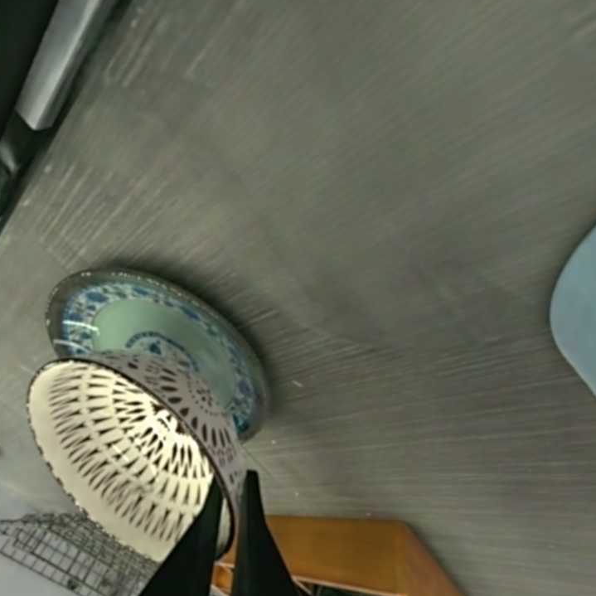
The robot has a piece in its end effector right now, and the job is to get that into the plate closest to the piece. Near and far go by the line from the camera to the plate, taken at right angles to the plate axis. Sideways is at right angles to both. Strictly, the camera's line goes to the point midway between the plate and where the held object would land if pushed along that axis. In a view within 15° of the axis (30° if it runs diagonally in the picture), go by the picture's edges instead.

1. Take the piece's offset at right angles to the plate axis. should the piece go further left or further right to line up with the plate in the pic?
further left
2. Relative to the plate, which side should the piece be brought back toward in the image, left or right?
Left
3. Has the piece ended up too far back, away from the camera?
No
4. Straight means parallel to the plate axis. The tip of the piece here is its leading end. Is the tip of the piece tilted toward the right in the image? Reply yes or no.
yes
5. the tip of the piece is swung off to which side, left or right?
right
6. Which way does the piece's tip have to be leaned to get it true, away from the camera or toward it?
Toward
